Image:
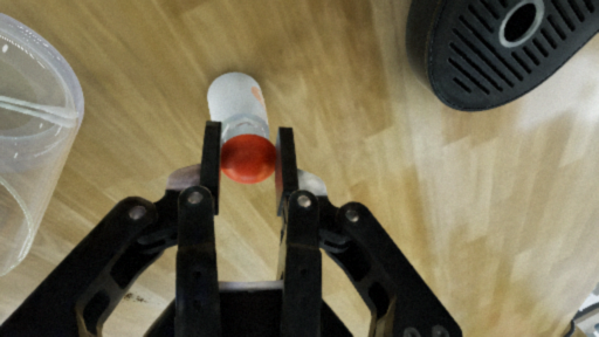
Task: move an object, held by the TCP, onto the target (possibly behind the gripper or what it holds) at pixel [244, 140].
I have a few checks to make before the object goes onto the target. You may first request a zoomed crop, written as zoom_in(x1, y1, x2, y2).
zoom_in(180, 90, 300, 210)
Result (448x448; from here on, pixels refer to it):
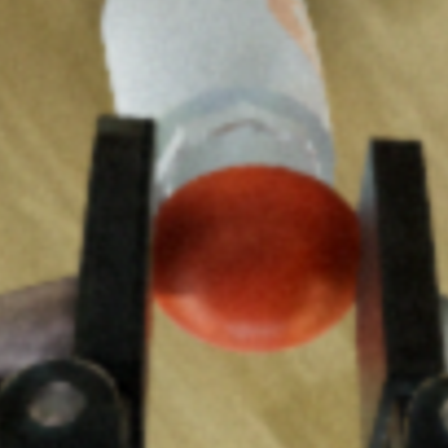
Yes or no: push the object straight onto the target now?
No. Swing the object's rear end 7° right, pivoting on its leading end. Then slide it straight on.
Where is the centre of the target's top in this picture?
(242,190)
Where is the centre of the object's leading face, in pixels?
(257,251)
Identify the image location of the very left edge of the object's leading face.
(148,265)
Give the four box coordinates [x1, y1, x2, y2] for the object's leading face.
[146, 162, 365, 329]
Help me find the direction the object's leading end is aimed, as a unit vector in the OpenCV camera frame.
[-0.13, -0.66, 0.74]
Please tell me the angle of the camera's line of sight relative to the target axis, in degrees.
36°
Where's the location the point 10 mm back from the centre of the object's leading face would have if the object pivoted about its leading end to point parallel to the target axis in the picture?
(267,298)
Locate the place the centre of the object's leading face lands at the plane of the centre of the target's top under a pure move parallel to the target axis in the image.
(246,200)
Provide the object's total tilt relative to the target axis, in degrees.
7°
